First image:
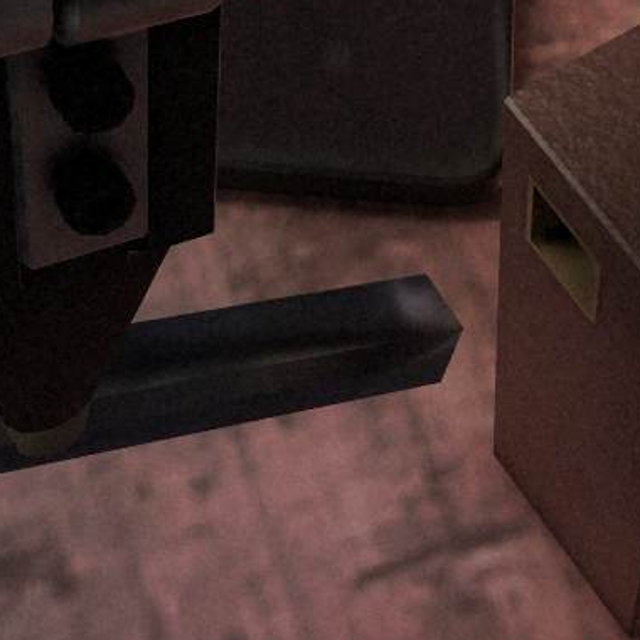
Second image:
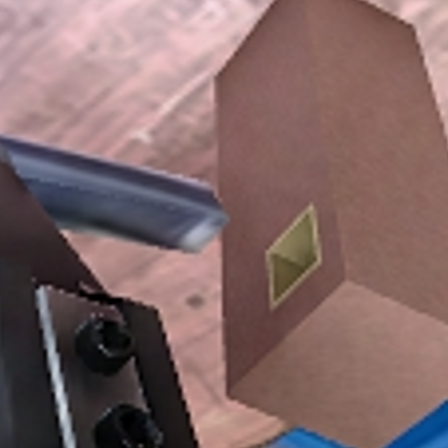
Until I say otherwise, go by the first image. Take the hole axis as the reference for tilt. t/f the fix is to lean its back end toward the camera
false

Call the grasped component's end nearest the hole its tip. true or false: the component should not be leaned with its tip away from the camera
true

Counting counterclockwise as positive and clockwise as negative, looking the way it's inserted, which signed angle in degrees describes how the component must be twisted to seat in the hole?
-7°

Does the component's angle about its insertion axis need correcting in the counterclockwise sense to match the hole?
No.

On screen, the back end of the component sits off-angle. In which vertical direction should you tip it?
Down

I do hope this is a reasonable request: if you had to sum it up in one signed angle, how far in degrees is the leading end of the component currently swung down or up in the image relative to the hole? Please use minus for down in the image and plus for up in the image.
-17°

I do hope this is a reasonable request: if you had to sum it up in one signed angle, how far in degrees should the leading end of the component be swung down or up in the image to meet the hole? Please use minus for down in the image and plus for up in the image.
+17°
